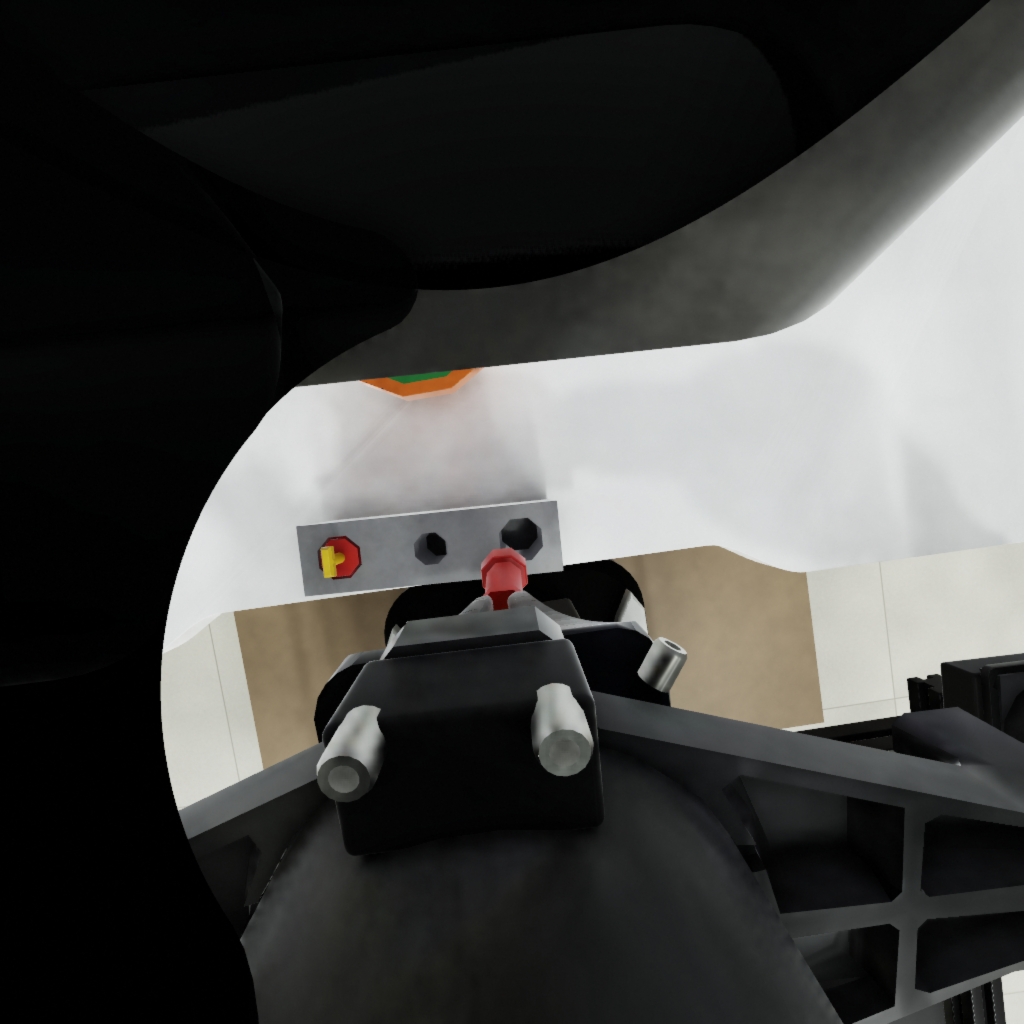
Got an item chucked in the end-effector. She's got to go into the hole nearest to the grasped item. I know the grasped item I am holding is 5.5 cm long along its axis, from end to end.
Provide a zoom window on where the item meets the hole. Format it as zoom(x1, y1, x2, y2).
zoom(430, 480, 580, 630)
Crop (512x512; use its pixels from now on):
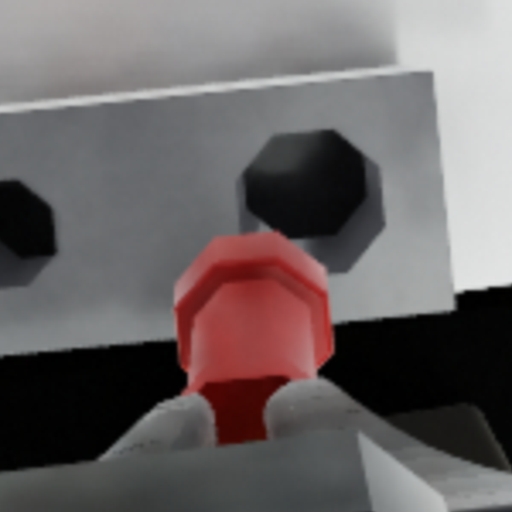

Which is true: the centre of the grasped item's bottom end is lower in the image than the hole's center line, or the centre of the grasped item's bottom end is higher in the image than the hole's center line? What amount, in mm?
9.2 mm lower

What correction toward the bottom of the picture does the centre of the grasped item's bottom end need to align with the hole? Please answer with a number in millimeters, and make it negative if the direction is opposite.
-9.2

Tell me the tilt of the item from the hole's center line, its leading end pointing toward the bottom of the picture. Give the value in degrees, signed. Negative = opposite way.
-13

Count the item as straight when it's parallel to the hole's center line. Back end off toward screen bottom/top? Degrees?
Toward screen bottom, 13°
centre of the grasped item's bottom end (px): [253, 300]
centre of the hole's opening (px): [310, 204]
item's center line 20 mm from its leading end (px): [254, 371]
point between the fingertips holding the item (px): [254, 481]
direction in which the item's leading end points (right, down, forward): [-0.02, -0.28, 0.96]
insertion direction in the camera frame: [0.00, -0.05, 1.00]

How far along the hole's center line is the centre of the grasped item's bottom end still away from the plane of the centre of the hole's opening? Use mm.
Unclear when looking along the axis: about 14 to 35 mm. A look from the side would help.
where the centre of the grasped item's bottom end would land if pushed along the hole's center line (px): [256, 266]
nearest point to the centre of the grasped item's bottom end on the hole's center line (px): [315, 228]
